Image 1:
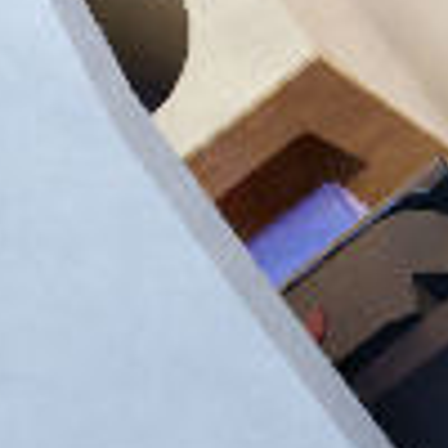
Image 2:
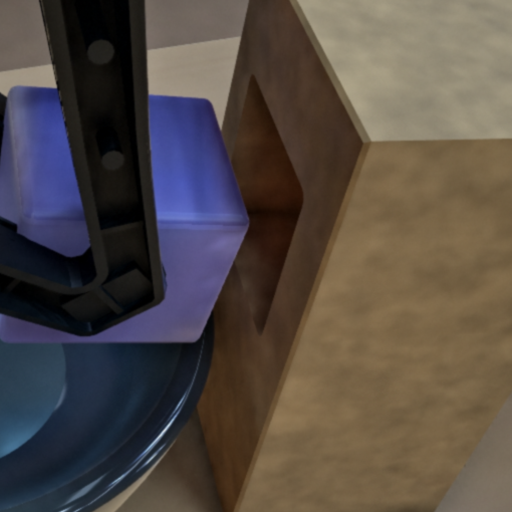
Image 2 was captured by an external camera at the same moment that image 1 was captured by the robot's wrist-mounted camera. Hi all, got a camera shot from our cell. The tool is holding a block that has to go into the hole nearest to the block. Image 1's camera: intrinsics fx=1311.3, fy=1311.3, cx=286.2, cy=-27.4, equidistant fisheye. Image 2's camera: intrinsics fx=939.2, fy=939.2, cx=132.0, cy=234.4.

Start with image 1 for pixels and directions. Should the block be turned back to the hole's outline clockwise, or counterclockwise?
counterclockwise
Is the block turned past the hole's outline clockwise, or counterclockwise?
clockwise
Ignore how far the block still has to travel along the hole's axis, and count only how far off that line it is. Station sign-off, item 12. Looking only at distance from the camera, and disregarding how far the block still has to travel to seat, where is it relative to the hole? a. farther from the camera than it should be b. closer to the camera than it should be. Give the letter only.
a
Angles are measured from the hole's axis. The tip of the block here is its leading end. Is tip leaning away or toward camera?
away
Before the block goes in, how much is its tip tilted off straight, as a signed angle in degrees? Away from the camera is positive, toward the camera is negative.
+6°
